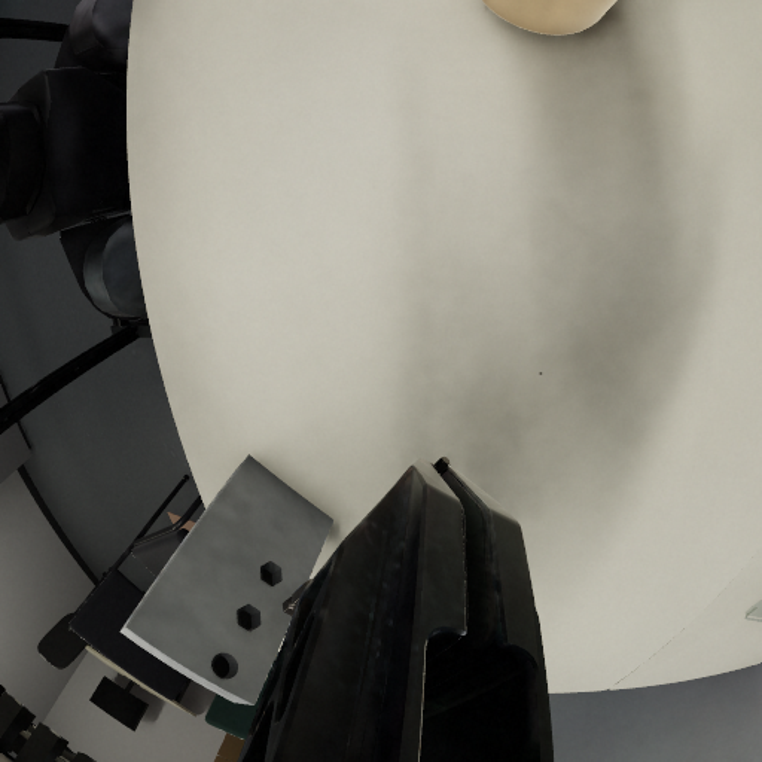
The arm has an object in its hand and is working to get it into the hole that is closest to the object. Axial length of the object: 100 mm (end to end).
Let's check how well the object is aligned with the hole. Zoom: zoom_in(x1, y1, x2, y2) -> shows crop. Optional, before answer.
zoom_in(190, 560, 340, 710)
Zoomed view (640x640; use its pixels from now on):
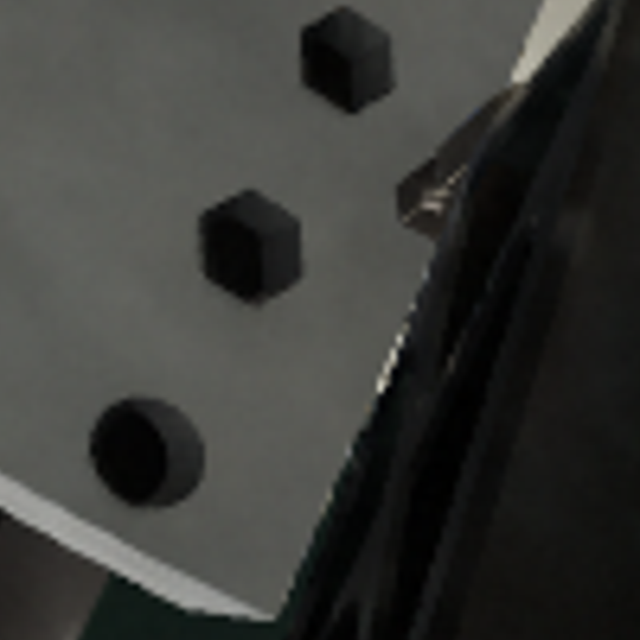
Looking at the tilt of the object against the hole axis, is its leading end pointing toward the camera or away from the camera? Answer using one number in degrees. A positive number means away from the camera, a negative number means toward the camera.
+4
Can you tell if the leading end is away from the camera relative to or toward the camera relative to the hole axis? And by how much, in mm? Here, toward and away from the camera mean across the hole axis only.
Away, 4.4 mm
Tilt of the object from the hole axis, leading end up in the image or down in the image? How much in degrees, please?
Down, 9 degrees
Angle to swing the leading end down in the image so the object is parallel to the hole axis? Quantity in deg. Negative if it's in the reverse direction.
-9
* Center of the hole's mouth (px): (252, 247)
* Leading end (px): (425, 208)
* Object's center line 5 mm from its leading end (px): (444, 192)
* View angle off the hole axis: 24 degrees
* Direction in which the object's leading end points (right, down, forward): [-0.51, 0.72, 0.47]
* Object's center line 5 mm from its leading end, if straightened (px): (451, 198)
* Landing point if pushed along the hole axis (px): (295, 253)
